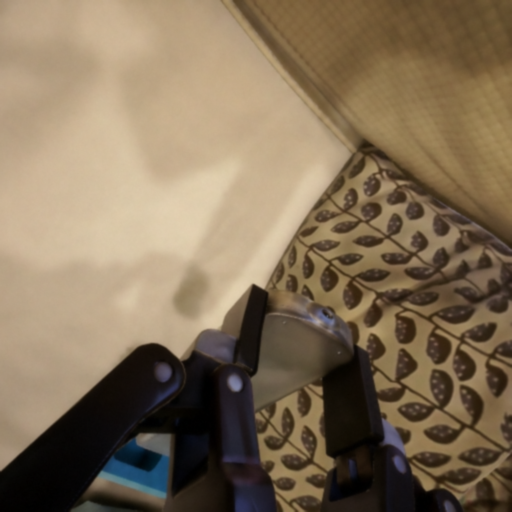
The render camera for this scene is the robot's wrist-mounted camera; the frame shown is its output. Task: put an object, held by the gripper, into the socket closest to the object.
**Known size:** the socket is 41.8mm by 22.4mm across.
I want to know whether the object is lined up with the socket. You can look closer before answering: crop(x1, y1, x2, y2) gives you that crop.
crop(10, 332, 190, 512)
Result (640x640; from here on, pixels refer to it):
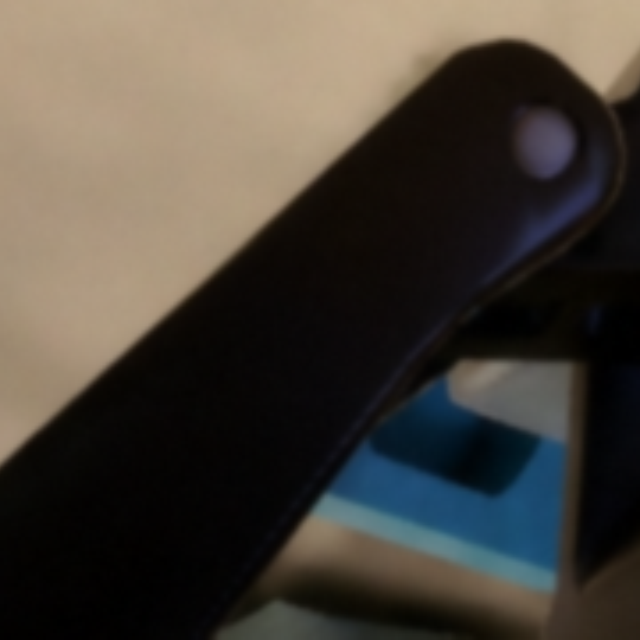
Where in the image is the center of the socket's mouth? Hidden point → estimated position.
x=458, y=417
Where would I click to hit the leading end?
x=511, y=394
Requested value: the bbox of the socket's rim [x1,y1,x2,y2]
[368, 334, 551, 496]
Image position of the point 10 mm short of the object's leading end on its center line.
x=532, y=379
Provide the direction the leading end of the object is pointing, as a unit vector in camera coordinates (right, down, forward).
[-0.56, 0.60, 0.57]
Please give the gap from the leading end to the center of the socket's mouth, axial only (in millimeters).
45.0 mm
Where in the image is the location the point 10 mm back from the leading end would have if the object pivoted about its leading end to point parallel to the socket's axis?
x=539, y=392
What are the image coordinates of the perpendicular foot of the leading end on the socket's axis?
x=570, y=410
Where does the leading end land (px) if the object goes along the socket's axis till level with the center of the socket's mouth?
x=403, y=403
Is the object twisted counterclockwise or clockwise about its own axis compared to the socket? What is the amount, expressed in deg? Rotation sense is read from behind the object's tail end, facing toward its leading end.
clockwise, 2°
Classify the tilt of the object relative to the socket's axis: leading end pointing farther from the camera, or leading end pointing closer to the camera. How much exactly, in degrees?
farther, 8°
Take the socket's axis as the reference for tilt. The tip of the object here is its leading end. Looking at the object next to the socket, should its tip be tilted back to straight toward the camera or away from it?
Its tip should be tilted back toward the camera.
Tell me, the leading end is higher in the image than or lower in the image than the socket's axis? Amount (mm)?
higher, 3.2 mm
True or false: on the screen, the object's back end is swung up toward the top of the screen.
True
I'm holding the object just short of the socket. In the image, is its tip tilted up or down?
Down
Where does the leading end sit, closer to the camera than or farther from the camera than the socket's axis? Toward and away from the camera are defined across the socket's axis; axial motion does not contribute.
closer
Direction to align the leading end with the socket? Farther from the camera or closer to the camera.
farther
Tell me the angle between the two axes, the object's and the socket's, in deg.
15°
